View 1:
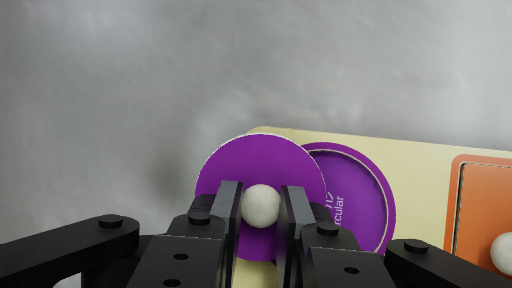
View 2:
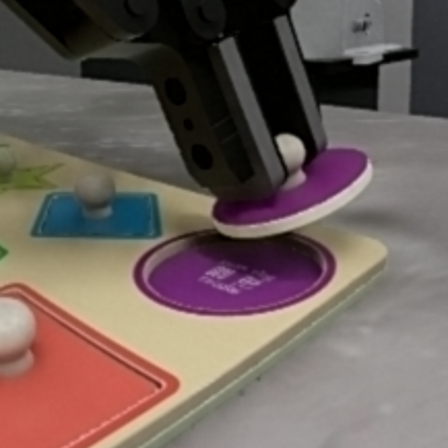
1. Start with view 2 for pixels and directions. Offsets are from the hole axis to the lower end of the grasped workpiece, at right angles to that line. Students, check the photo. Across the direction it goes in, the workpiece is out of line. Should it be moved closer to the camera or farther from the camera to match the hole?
Closer
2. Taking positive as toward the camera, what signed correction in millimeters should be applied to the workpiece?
+12.9 mm
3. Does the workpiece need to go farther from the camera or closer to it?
Closer to the camera, by 12.9 mm.
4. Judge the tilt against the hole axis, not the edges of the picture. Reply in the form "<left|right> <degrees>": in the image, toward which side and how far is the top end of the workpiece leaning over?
left 18
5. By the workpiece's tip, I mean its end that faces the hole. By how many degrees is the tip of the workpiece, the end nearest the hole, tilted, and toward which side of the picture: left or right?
18° to the right
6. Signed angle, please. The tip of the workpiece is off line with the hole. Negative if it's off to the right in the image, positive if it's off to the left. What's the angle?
-18°
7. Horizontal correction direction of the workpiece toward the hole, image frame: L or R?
L
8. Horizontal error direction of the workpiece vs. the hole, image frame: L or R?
R
